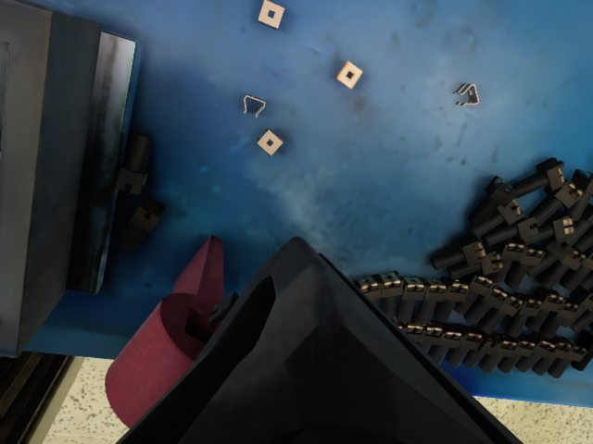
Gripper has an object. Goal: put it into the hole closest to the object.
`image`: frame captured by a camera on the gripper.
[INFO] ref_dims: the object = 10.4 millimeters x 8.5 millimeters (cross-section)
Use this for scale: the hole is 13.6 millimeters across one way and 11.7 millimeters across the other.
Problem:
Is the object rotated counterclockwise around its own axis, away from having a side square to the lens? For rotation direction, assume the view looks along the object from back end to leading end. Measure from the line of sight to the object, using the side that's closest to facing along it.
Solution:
Yes
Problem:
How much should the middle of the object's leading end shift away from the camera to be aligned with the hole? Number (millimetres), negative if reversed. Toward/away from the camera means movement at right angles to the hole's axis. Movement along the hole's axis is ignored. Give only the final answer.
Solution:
2.9
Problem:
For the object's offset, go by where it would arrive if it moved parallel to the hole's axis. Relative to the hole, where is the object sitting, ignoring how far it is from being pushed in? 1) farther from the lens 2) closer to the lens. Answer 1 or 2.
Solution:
2
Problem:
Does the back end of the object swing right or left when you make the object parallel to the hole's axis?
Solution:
Left
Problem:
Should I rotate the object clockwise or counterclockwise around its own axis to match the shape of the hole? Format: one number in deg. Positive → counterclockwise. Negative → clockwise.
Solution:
7.5
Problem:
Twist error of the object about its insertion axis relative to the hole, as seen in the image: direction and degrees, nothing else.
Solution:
clockwise 7.5°
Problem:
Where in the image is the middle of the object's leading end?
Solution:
(224, 329)
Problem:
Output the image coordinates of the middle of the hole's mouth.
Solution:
(208, 331)
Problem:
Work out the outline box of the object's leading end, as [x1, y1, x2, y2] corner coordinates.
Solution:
[206, 307, 240, 351]
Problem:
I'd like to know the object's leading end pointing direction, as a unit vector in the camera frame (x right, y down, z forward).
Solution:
[-0.74, 0.64, 0.22]
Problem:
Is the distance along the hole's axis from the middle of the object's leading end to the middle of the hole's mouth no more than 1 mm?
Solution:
No
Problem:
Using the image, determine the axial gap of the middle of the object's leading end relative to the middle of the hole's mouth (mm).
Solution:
5.2
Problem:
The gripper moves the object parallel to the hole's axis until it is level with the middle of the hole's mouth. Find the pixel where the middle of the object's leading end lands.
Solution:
(212, 342)
